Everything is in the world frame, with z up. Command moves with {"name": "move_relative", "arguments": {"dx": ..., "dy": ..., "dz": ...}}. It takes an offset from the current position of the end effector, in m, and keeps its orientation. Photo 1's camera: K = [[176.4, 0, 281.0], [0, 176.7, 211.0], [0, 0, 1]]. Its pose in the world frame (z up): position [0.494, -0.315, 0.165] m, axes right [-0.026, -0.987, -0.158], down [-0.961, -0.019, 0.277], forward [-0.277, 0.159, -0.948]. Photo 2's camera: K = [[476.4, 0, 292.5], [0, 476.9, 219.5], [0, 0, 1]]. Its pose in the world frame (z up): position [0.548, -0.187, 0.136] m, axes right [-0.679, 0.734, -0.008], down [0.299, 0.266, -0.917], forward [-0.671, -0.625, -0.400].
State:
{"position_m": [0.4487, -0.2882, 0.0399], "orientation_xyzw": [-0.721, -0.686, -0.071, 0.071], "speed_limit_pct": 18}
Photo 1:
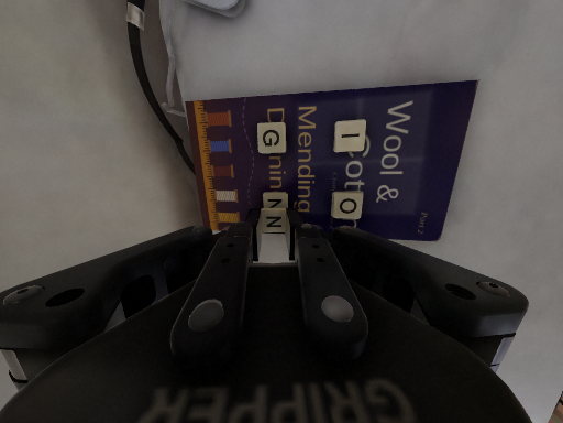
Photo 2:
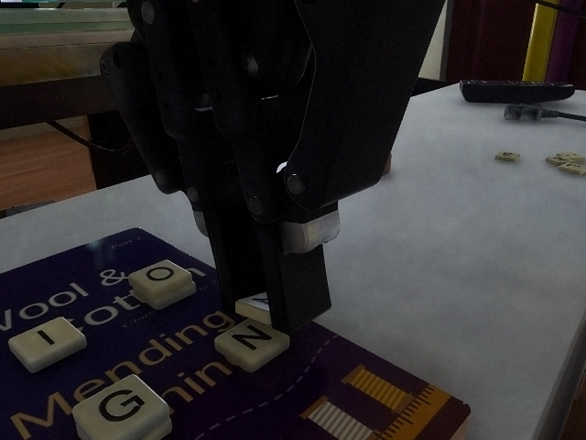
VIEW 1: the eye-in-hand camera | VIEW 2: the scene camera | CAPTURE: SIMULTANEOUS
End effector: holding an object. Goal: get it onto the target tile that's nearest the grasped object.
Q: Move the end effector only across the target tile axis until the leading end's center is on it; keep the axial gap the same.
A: {"name": "move_relative", "arguments": {"dx": 0.0098, "dy": -0.0002, "dz": 0.0000}}
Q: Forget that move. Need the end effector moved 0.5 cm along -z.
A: {"name": "move_relative", "arguments": {"dx": 0.0000, "dy": 0.0000, "dz": -0.0050}}
